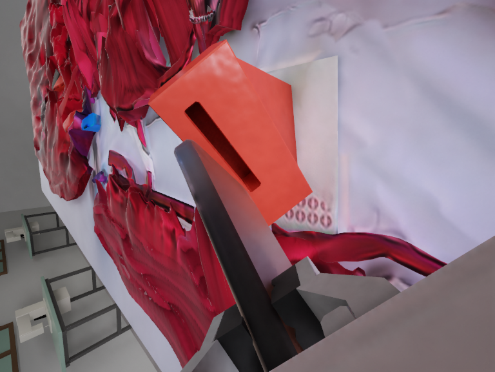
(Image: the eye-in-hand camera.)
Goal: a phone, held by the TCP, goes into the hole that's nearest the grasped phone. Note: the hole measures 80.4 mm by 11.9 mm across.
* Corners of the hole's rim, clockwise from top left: (182, 112), (197, 99), (262, 184), (250, 193)
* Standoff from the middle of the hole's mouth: 18.3 mm
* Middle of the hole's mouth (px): (228, 153)
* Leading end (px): (216, 170)
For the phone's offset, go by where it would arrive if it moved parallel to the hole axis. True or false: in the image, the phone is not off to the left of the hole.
False
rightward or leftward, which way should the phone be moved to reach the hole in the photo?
rightward
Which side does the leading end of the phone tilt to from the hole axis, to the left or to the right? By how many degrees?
Left, 10 degrees
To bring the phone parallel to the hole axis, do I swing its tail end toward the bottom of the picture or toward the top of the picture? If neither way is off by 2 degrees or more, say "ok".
Up
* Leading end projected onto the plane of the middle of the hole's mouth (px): (210, 160)
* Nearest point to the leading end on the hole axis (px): (235, 163)
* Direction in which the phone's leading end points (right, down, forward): [-0.46, -0.73, 0.51]
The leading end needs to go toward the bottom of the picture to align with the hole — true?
No
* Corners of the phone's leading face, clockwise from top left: (175, 147), (190, 136), (242, 185), (232, 193)
